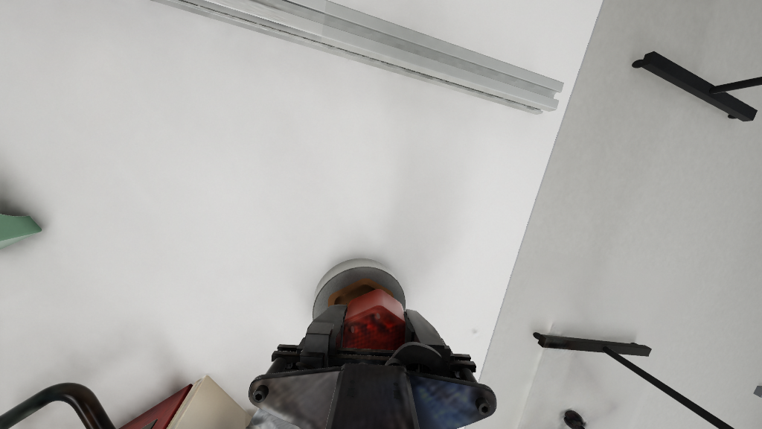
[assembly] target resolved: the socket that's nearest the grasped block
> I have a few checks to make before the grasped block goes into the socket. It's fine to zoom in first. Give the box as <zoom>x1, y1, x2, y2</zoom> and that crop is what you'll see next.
<zoom>310, 230, 460, 380</zoom>
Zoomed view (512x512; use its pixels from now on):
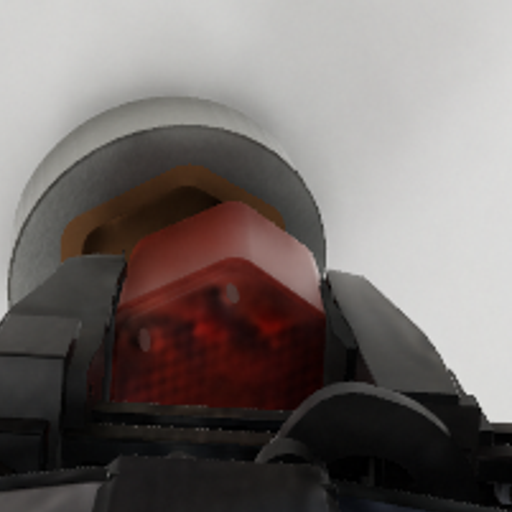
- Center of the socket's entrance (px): [173, 277]
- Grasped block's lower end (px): [221, 297]
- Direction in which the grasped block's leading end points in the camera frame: [-0.02, 0.04, 1.00]
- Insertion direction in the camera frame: [-0.22, -0.19, 0.96]
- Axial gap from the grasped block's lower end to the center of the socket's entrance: 8.9 mm
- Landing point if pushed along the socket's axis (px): [213, 274]
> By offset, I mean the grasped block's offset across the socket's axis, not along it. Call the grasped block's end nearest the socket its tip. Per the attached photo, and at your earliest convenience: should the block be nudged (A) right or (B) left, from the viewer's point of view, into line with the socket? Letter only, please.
B
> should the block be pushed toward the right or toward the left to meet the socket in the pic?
toward the left
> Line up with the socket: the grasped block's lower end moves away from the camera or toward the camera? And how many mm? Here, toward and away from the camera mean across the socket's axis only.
Toward, 2.8 mm
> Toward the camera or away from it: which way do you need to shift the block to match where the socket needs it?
Toward
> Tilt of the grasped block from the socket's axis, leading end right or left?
Right
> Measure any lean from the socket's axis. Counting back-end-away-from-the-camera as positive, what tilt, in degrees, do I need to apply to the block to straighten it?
16 degrees
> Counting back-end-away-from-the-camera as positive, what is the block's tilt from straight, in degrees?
-16 degrees
